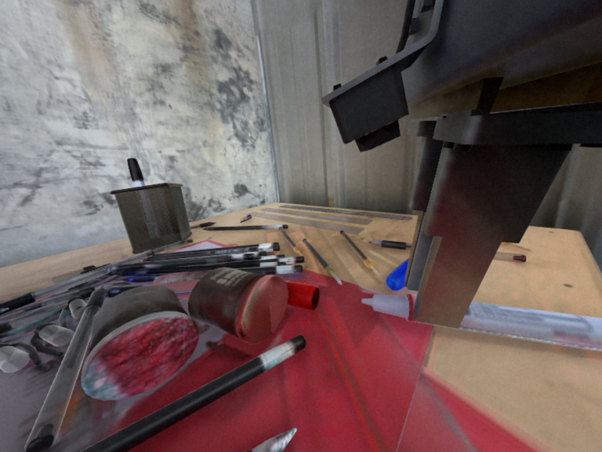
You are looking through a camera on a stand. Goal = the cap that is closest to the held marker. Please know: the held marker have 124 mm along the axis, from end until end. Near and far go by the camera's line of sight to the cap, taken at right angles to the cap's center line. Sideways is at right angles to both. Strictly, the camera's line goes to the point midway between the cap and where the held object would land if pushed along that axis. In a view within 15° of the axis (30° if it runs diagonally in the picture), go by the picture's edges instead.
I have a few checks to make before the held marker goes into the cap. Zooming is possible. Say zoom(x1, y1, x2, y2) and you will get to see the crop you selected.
zoom(290, 200, 440, 350)
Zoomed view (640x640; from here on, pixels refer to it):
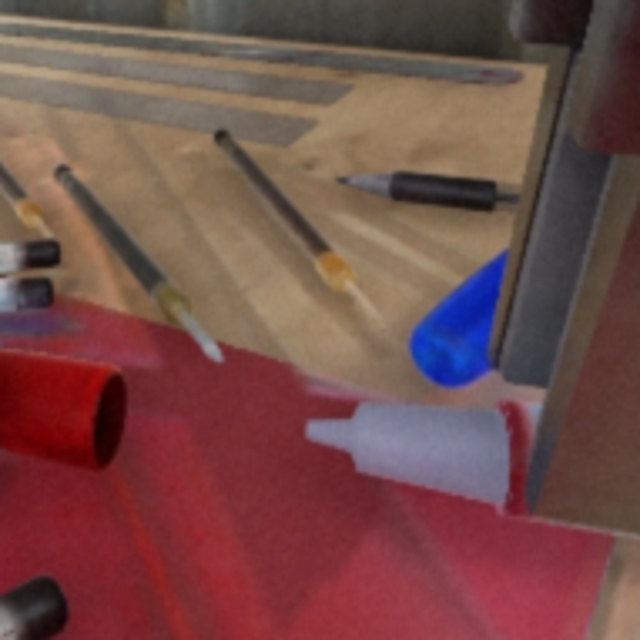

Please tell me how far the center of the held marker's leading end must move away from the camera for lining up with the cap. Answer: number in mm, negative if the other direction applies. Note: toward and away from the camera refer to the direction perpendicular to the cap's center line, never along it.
+3.3

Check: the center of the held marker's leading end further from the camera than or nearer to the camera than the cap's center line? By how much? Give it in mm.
Nearer, 3.3 mm

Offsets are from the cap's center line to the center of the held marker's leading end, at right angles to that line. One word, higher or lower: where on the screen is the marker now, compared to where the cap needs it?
higher

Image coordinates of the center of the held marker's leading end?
[306, 429]

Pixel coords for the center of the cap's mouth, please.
[110, 419]

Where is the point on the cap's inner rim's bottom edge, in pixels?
[102, 465]

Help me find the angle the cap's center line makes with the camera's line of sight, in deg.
71°

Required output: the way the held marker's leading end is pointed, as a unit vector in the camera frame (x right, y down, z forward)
[-0.96, -0.05, 0.28]

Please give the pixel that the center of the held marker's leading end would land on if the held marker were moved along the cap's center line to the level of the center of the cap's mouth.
[108, 390]

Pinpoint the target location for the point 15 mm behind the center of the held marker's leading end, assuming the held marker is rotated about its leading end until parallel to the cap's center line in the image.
[423, 452]
